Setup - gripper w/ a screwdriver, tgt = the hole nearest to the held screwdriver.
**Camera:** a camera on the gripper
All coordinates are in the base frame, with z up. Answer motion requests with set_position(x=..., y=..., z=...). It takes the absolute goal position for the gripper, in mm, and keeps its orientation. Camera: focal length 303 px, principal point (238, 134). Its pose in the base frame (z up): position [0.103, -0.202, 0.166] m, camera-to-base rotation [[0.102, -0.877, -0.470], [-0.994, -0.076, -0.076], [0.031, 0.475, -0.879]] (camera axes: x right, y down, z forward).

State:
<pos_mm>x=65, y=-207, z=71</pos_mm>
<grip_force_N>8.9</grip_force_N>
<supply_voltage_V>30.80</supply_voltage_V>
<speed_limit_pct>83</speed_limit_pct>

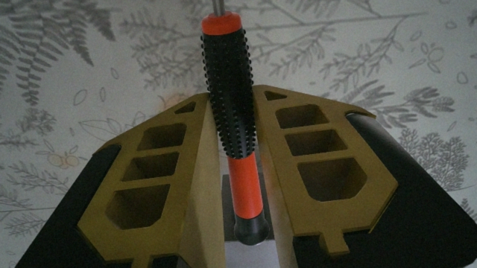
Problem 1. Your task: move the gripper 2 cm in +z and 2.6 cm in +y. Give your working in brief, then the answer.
Now at x=65, y=-207, z=71
Move by x=0, y=26, z=20
x: 65 + 0 = 65
y: -207 + 26 = -181
z: 71 + 20 = 91
Answer: set_position(x=65, y=-181, z=91)

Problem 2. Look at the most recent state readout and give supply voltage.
30.80 V
